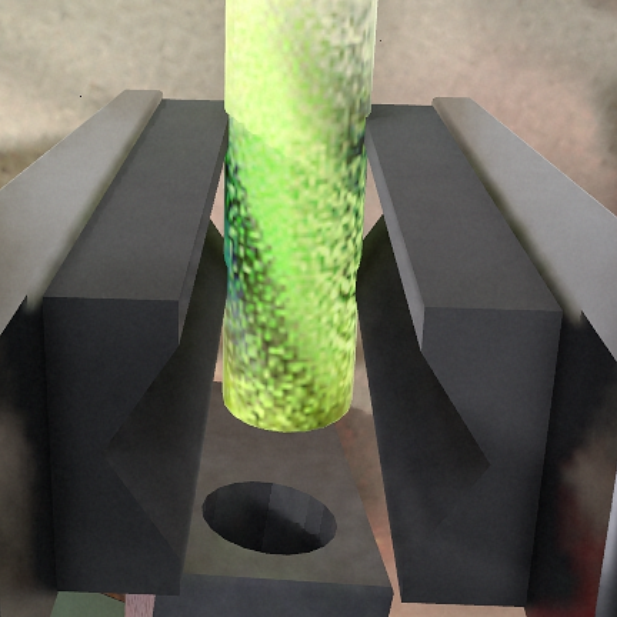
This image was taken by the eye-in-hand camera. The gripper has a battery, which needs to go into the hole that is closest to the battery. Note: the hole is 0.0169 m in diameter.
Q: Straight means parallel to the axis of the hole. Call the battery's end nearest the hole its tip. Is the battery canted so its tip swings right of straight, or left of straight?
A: Right
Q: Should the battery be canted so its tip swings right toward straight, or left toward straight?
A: Left
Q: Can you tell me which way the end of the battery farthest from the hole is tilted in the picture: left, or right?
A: Left
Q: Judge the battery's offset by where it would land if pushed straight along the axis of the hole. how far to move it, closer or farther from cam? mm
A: farther, 5.5 mm
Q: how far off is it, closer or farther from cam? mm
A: closer, 5.5 mm
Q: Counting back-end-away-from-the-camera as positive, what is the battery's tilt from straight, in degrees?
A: -5 degrees
